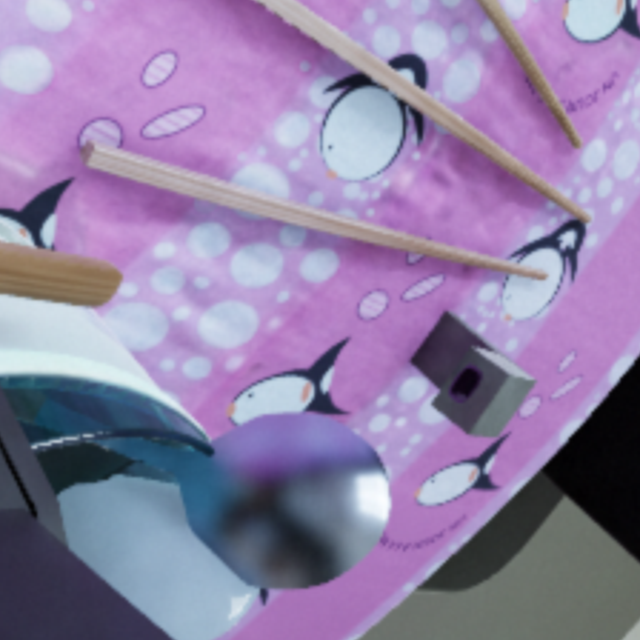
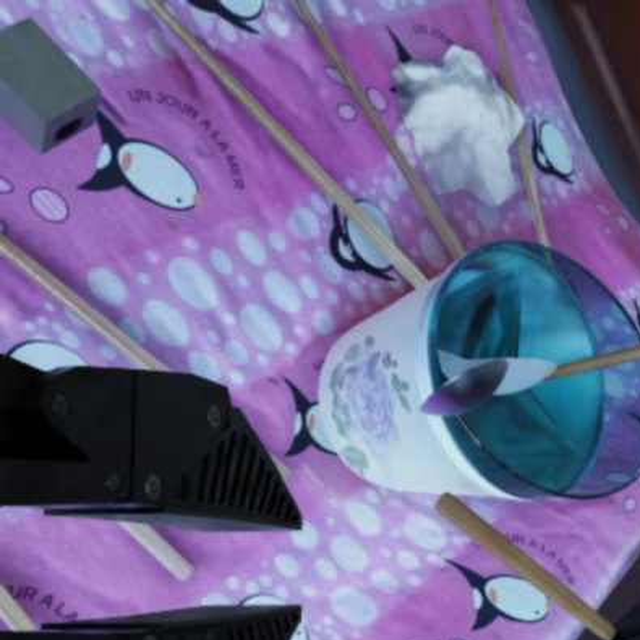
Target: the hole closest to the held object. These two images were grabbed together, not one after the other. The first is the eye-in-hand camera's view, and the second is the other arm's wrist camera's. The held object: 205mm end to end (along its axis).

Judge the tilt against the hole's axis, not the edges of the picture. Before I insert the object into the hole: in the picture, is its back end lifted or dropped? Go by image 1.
Dropped
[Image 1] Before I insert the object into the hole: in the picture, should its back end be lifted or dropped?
Lifted
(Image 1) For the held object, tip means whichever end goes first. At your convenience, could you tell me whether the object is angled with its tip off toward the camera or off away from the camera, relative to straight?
Away
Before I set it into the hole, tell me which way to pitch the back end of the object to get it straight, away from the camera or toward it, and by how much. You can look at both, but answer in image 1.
Away from the camera by 6°
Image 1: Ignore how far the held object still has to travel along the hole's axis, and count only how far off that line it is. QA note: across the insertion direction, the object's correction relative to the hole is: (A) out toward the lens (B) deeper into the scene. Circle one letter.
B
